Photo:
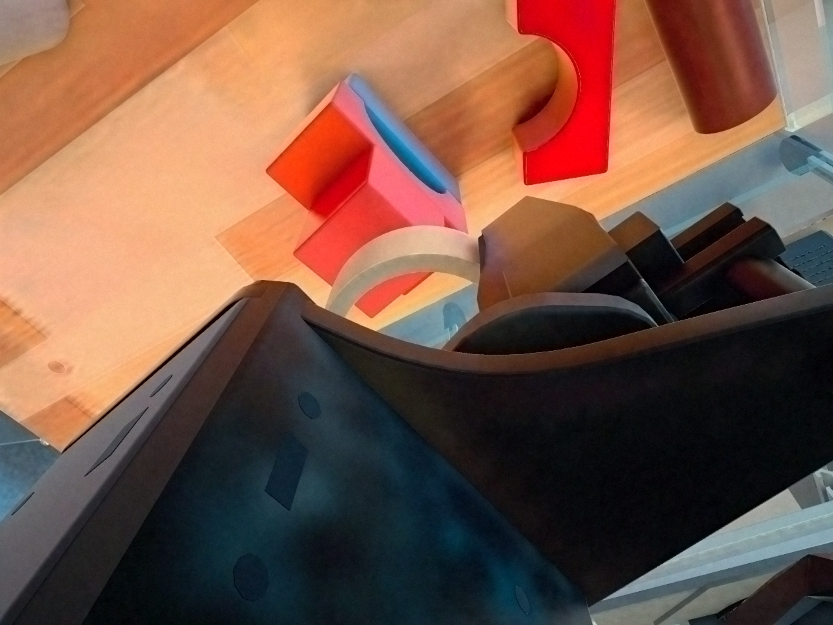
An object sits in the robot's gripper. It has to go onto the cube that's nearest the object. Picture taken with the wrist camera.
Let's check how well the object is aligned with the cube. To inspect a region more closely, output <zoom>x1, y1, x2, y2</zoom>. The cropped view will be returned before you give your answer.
<zoom>240, 50, 630, 440</zoom>
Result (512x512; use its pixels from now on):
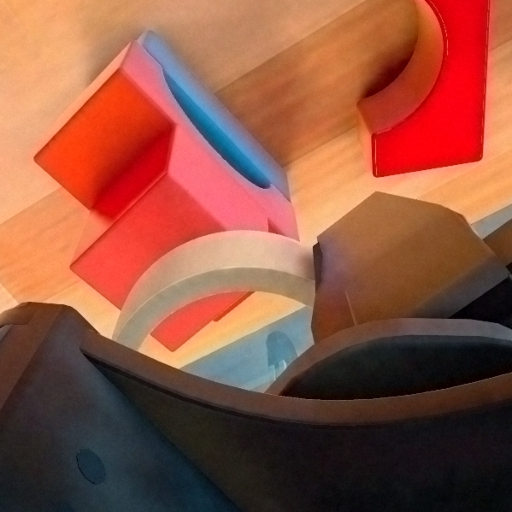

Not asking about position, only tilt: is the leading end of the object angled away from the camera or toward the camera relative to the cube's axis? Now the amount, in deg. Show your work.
Leading end at (242, 350)
10 mm back along its center line: (243, 382)
If it were straight, that would be at (243, 389)
The difference has a component of 7.1 px toward the camera
At about 5.28 px/mm, that's 7.1 / 5.28 = 1.3 mm
Its rear end leans asin(1.3 / 10) = 7° that way, so its leading end points away from the camera
Answer: away, 7 degrees

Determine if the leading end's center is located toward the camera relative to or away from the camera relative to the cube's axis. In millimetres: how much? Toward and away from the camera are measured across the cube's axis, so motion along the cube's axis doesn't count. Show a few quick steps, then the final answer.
Leading end at (242, 350), cube at (169, 271)
Gap along the axis ≈ 32.3 mm
Pushed straight on, it lands at (240, 256)
Its miss has a component of 19.1 px toward the camera
Scale that way ≈ 4.44 px/mm
Offset = 19.1 / 4.44 = 4.3 mm
Answer: toward, 4.3 mm
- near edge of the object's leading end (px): (253, 229)
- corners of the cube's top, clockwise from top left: (65, 269), (167, 172), (273, 273), (172, 355)
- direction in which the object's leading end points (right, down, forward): [0.00, -0.46, 0.89]
